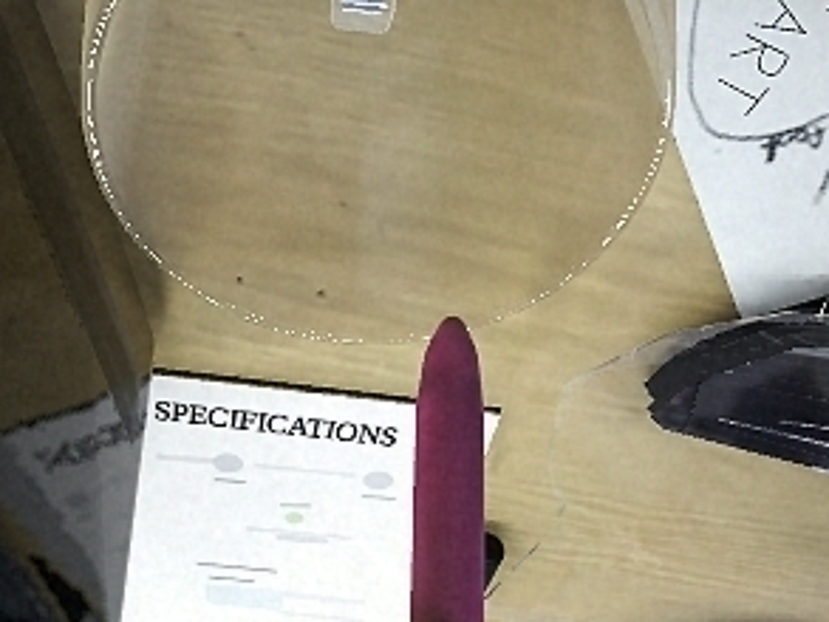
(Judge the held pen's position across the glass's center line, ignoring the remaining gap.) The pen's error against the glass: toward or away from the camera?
Away
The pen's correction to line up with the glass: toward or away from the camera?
Toward
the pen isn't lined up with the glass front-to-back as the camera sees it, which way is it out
back, away from the camera
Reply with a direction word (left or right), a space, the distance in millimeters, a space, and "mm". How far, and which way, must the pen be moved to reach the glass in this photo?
left 11.4 mm
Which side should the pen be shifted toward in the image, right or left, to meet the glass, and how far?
Left, 11.4 mm
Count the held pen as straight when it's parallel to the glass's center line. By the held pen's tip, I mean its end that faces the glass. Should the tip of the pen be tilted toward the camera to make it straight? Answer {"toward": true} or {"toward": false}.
{"toward": false}
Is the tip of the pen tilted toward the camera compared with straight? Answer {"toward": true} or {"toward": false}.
{"toward": true}
